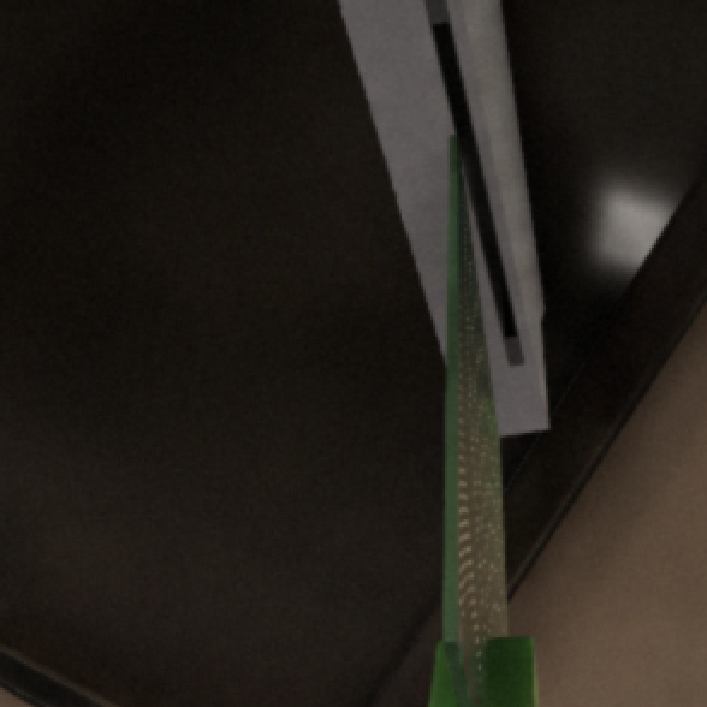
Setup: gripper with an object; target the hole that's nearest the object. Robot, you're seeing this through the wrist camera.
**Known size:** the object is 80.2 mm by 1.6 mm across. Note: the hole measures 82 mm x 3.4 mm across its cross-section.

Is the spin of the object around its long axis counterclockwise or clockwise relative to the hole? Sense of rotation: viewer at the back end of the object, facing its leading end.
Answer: Clockwise
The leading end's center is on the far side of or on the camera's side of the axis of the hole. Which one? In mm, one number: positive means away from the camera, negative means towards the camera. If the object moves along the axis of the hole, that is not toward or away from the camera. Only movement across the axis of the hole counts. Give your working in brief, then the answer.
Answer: Leading end at (477, 308), hole at (480, 200)
Gap along the axis ≈ 26.6 mm
Pushed straight in, it lands at (476, 236)
Its miss has a component of 35.6 px away from the camera
Scale that way ≈ 3.73 px/mm
Offset = 35.6 / 3.73 = 9.5 mm
=> 9.5
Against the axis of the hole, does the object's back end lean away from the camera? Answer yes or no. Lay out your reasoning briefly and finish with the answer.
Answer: If it were straight, the object would be seen about 39° from end-on
It's seen about 35° from end-on
Its back end leans 39 - 35 = 4° towards the camera, so its leading end points away from the camera
=> No
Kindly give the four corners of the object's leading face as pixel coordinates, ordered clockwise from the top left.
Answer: (449, 134), (457, 133), (500, 442), (493, 443)
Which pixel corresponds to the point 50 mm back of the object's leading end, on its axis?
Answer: (481, 465)
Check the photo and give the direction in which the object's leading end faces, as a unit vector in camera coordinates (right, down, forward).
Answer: [0.01, -0.72, 0.69]
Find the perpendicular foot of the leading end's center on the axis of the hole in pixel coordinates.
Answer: (481, 272)
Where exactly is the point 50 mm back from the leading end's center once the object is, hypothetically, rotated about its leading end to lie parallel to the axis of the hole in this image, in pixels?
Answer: (480, 477)
